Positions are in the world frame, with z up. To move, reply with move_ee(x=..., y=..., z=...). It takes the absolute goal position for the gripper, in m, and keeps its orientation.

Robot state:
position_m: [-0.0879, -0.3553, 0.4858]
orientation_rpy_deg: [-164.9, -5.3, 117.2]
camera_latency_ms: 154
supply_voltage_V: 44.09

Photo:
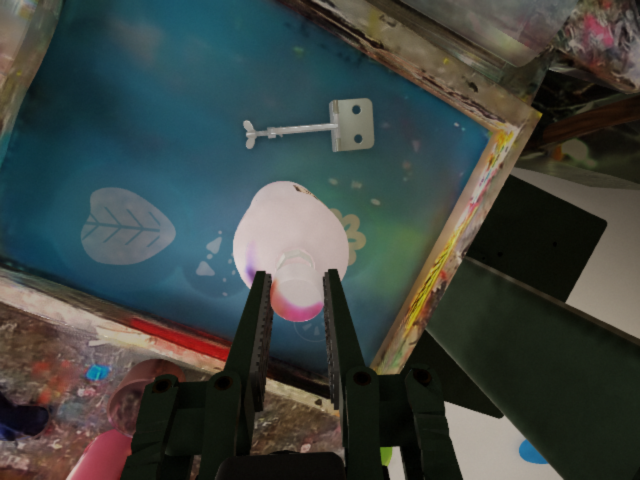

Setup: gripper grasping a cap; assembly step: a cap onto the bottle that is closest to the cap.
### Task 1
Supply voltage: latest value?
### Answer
44.09 V

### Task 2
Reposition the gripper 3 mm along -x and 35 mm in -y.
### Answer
move_ee(x=-0.0909, y=-0.3903, z=0.4858)
